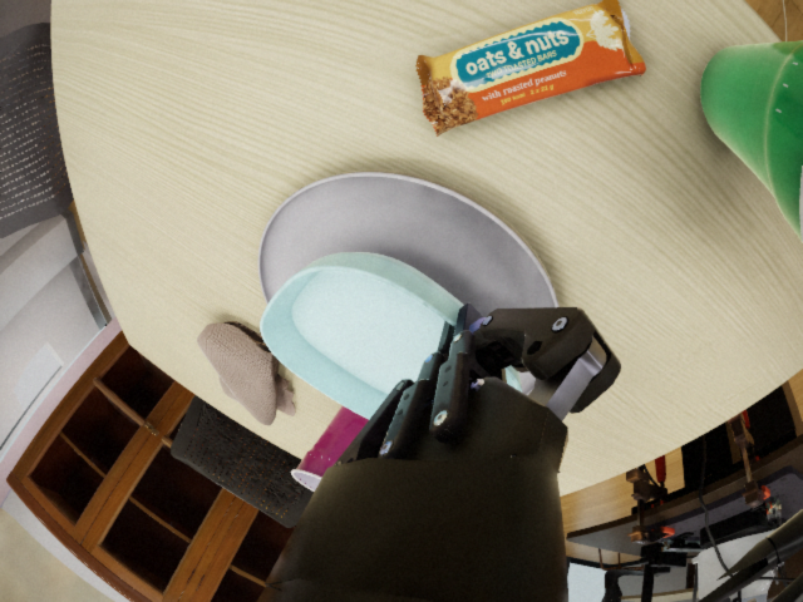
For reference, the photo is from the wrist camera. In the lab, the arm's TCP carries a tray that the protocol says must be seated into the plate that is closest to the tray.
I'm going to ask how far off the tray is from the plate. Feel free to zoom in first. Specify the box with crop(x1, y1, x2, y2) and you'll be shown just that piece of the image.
crop(180, 10, 680, 510)
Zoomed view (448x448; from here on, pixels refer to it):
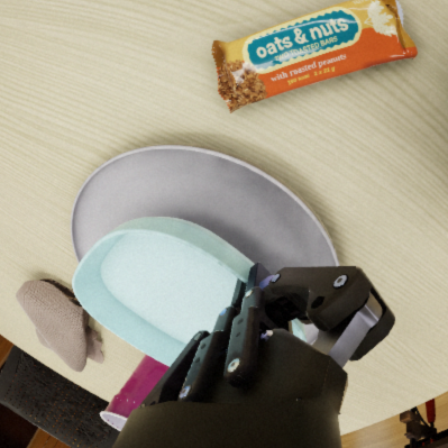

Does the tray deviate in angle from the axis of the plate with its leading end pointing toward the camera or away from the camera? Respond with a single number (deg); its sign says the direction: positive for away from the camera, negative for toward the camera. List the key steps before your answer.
Leading end at (190, 296)
30 mm back along its center line: (178, 325)
If it were straight, that would be at (177, 323)
The difference has a component of 2.0 px away from the camera
At about 0.66 px/mm, that's 2.0 / 0.66 = 3.0 mm
Its back end leans asin(3.0 / 30) = 6° that way, so its leading end points toward the camera
=> -6

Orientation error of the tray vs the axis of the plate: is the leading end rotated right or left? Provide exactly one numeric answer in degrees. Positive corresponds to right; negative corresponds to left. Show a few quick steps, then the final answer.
Leading end at (190, 296)
30 mm back along its center line: (178, 325)
If it were straight, that would be at (177, 323)
The difference has a component of 1.4 px right
At about 1.24 px/mm, that's 1.4 / 1.24 = 1.1 mm
Its back end leans asin(1.1 / 30) = 2° that way, so its leading end points left
=> -2

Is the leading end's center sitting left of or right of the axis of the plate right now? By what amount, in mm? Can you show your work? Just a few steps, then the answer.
Leading end at (190, 296), plate at (191, 285)
Gap along the axis ≈ 16.6 mm
Pushed straight in, it lands at (196, 283)
Its miss has a component of 4.1 px right
Scale that way ≈ 1.11 px/mm
Offset = 4.1 / 1.11 = 3.7 mm
=> Right, 3.7 mm

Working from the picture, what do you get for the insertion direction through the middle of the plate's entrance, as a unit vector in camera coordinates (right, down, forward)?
[0.32, -0.64, 0.70]

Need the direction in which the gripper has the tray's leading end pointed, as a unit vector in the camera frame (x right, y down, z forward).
[0.32, -0.71, 0.62]

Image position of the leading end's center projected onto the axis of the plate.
(185, 298)
